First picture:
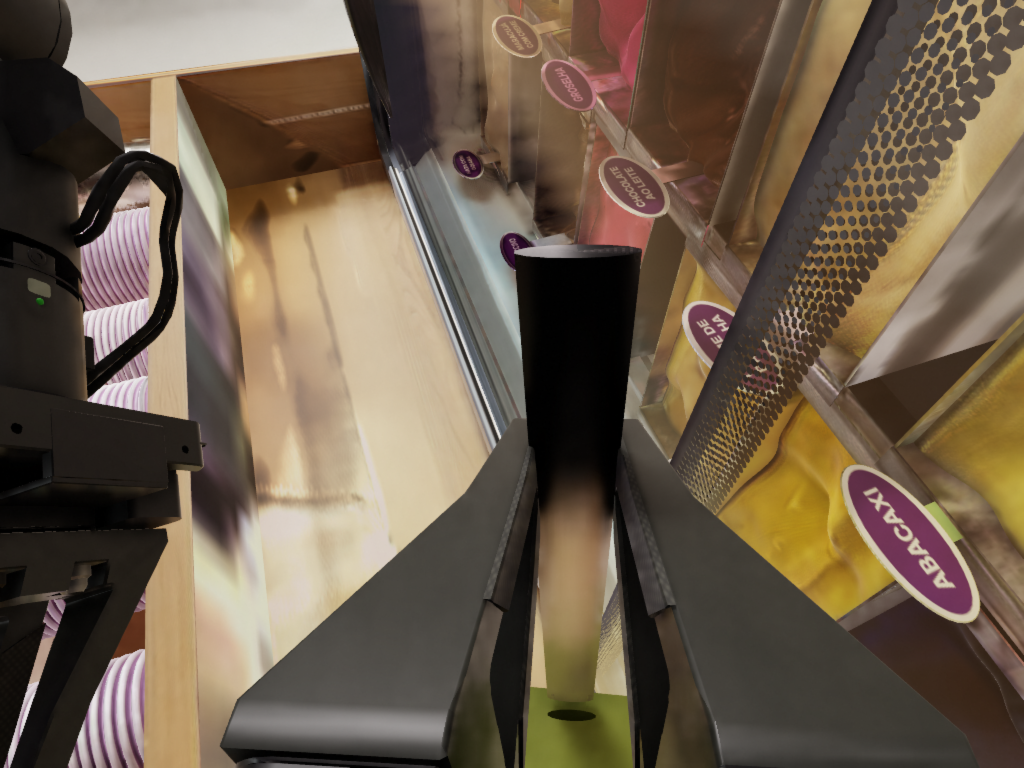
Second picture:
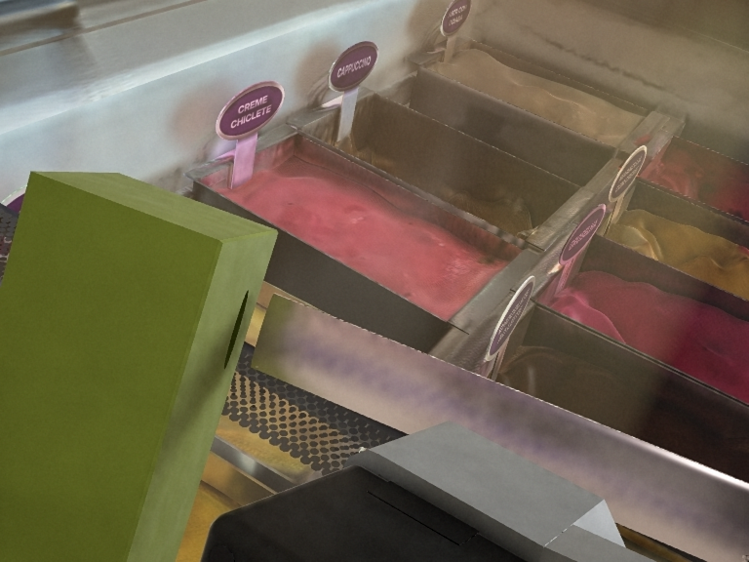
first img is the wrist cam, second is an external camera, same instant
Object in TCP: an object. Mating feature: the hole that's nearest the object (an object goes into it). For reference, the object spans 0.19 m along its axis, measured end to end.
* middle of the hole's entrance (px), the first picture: (571, 715)
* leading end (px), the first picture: (570, 697)
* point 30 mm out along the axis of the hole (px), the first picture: (571, 680)
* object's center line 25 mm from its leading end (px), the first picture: (570, 674)
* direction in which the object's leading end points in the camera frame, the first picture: [0.07, 0.68, 0.73]
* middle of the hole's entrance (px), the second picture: (236, 330)
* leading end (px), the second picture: (262, 330)
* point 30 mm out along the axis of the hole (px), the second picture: (376, 383)
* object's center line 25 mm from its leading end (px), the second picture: (374, 376)
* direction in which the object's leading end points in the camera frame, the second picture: [-0.91, -0.35, 0.22]
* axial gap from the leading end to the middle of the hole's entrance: 4.0 mm
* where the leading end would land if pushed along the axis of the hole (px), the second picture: (244, 323)
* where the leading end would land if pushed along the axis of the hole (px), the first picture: (570, 701)

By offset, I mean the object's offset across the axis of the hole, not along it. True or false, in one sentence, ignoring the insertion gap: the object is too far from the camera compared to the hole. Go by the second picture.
True, it is too far from the camera.

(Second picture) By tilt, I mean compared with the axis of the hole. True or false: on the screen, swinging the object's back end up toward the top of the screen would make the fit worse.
False

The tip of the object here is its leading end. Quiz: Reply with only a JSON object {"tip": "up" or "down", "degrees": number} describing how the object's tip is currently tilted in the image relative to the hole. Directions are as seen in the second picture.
{"tip": "up", "degrees": 1.7}

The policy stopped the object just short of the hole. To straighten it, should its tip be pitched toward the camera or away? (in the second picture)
Its tip should be pitched toward the camera.

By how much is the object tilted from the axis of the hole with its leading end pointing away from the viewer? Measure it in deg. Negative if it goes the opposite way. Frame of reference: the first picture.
4.9

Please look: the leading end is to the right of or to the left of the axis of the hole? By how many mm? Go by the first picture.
left, 0.5 mm
